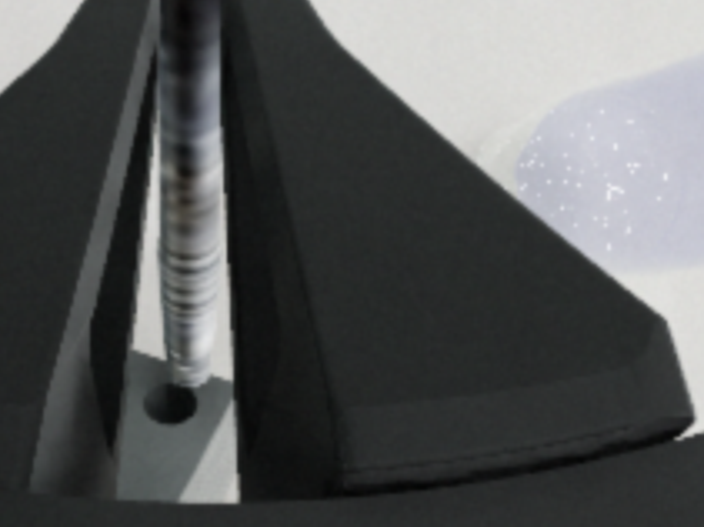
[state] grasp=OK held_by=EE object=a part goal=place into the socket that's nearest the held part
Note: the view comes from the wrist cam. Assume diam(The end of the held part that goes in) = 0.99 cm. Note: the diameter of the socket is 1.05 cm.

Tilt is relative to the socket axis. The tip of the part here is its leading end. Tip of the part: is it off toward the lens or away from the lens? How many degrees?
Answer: Away from the lens, 2.4°

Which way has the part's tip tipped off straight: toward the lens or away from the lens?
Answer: Away from the lens, by 2.4°.

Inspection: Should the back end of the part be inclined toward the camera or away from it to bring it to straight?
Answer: The back end should be inclined 2.4° away from the camera.

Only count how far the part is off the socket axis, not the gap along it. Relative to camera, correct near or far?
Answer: Near

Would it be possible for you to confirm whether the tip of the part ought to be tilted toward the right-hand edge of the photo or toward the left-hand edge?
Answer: It ought to be tilted toward the right-hand edge.

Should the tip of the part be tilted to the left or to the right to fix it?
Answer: The tip should be tilted to the right.

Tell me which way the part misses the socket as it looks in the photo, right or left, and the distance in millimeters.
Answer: Right, 4.0 millimeters

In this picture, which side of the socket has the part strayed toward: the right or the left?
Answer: It has strayed toward the right.

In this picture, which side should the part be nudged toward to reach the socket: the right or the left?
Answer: It should be nudged toward the left.
